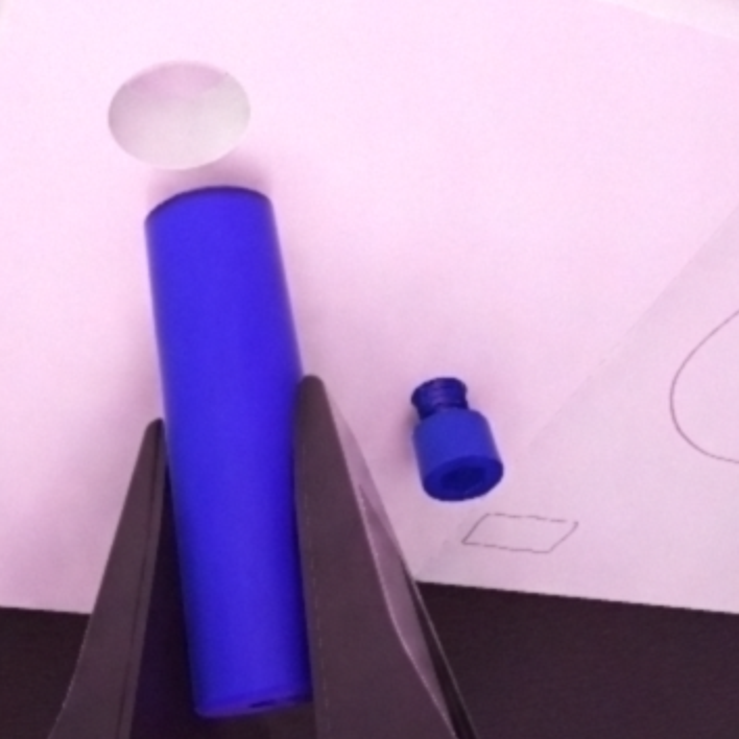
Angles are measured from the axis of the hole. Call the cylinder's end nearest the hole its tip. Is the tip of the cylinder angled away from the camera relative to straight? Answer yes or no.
no
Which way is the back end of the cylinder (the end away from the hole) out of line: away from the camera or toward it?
Away from the camera
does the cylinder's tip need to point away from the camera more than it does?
yes
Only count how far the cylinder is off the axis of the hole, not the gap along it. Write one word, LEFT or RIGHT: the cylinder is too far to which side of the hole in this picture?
RIGHT
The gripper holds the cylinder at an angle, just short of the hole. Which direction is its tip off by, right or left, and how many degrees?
Left, 2 degrees
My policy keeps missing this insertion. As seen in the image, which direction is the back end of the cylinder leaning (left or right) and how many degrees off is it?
Right, 2 degrees
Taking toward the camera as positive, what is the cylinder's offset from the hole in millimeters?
-6.9 mm
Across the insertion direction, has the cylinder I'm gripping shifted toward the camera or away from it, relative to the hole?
It has shifted away from the camera.
